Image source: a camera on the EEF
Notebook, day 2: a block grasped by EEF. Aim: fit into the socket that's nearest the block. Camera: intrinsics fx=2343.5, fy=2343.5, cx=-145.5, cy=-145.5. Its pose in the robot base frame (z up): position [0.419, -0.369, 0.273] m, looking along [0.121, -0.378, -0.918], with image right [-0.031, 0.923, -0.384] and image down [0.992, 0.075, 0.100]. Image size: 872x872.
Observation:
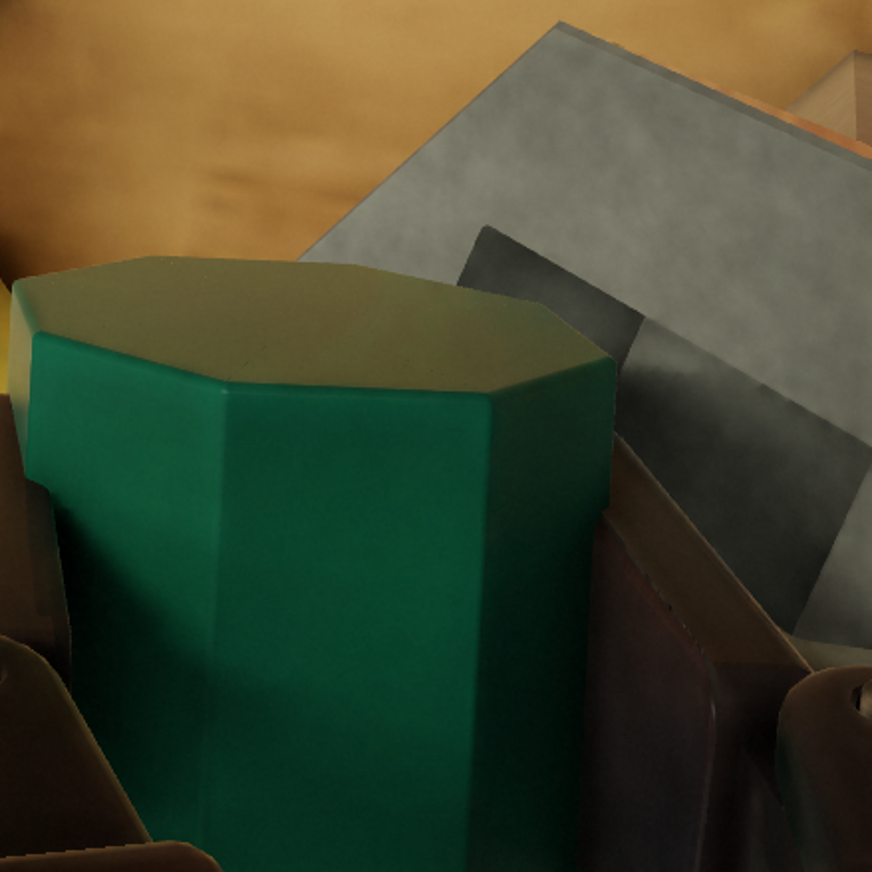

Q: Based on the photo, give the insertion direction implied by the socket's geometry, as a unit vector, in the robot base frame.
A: [0.33, 0.58, -0.74]
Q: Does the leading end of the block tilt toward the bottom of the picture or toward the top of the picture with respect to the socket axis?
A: Up
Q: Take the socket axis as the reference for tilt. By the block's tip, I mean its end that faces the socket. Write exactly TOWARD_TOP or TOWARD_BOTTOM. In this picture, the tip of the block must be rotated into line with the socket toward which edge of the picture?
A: TOWARD_BOTTOM
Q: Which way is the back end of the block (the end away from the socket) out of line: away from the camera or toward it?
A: Toward it
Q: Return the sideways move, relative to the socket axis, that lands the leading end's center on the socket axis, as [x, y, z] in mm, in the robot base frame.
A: [-0.2, 0.0, -0.1]
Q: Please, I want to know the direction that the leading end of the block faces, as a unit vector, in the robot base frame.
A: [0.07, 0.39, -0.92]
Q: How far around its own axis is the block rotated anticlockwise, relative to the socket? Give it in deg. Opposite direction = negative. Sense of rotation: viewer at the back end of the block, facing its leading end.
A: 14
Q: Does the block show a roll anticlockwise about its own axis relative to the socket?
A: Yes
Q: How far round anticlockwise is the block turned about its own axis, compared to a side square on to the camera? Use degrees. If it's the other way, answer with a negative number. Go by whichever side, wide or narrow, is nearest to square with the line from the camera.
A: -31
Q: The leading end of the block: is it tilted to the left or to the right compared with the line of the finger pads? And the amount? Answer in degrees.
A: Right, 46°
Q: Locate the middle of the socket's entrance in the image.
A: [551, 567]
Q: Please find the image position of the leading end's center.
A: [433, 543]
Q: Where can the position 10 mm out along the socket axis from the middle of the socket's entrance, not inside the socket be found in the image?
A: [460, 546]
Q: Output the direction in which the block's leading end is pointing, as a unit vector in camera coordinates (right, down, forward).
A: [0.71, 0.01, 0.70]
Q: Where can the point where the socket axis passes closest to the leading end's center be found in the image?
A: [434, 540]
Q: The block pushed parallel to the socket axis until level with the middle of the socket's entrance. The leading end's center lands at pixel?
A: [551, 569]
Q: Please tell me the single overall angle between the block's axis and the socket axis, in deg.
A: 21°
